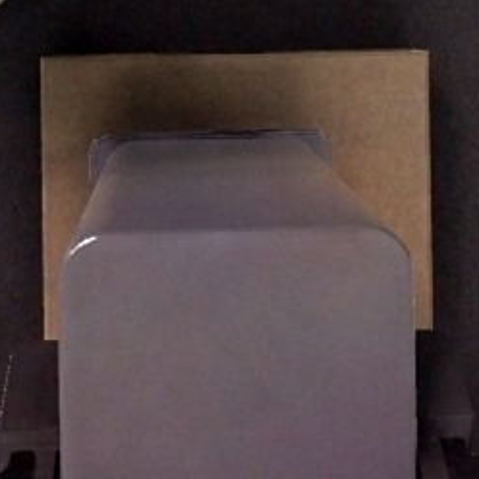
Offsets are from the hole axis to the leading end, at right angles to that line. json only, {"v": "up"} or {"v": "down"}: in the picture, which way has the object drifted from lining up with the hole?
{"v": "up"}
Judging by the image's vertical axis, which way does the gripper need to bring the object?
Down
